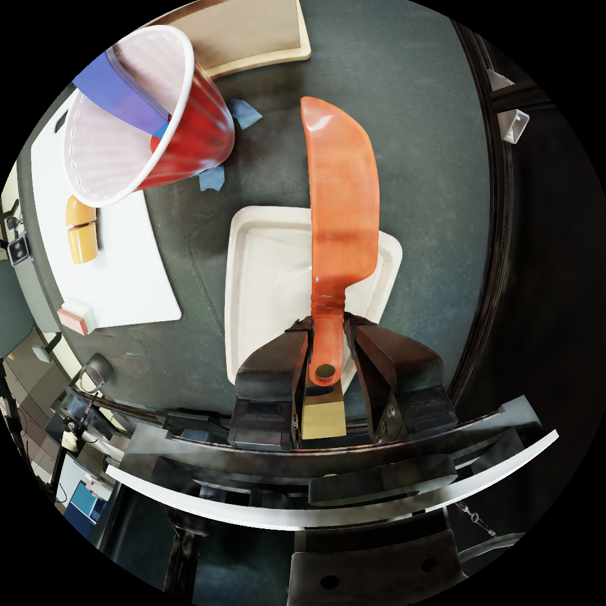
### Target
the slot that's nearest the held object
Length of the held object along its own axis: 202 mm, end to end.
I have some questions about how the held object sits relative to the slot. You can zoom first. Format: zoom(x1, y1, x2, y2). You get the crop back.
zoom(260, 280, 390, 410)
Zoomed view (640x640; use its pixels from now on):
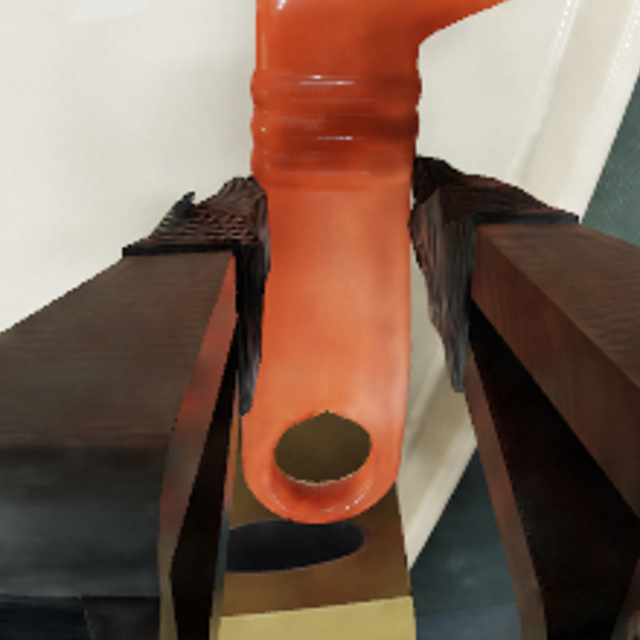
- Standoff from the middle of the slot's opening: 1 mm
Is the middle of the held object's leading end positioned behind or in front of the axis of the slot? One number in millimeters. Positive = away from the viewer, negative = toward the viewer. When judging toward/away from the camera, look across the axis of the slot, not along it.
4
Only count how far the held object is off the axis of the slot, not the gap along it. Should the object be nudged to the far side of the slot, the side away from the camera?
No
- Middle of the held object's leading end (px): [315, 513]
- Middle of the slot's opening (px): [277, 544]
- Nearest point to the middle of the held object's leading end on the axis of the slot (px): [276, 541]
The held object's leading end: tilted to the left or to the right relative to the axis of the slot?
Left
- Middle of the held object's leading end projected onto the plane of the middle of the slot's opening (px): [316, 516]
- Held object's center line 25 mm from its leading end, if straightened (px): [296, 408]
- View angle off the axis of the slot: 39°
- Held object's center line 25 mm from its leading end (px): [326, 399]
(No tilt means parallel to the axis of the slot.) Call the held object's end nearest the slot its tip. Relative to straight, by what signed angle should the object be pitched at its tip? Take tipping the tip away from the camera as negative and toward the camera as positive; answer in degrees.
-3°
